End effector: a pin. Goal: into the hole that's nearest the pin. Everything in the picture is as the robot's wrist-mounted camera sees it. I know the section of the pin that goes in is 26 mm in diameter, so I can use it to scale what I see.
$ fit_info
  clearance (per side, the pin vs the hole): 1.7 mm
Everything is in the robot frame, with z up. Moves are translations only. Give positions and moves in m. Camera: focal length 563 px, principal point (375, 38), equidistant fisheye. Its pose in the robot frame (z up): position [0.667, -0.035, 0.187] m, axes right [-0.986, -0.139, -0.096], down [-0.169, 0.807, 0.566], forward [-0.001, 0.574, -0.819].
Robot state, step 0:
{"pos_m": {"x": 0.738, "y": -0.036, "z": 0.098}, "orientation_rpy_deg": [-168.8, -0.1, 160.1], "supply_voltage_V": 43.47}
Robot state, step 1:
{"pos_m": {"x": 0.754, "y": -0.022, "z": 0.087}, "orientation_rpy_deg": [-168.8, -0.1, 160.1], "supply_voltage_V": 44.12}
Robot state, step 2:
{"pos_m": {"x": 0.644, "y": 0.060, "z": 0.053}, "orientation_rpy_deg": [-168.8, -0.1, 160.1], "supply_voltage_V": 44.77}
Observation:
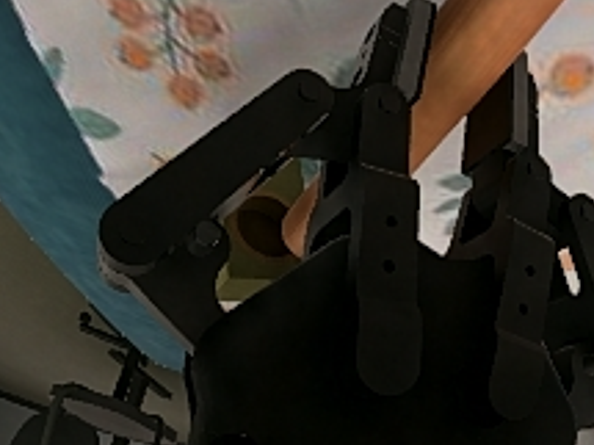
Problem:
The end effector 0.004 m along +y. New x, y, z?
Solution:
{"x": 0.644, "y": 0.064, "z": 0.053}

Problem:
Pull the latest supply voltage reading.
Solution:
44.77 V
